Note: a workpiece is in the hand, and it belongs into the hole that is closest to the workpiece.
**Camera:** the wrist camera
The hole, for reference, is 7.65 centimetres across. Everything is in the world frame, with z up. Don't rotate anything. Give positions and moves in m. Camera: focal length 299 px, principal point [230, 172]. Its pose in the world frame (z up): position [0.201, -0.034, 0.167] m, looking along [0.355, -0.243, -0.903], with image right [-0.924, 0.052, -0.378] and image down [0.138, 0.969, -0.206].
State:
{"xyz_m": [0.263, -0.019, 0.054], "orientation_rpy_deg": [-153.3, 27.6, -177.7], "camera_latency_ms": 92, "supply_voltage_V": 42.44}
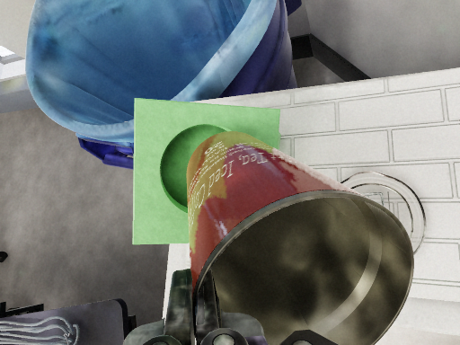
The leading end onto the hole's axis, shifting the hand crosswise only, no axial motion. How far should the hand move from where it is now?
[0.014, 0.000, 0.009]
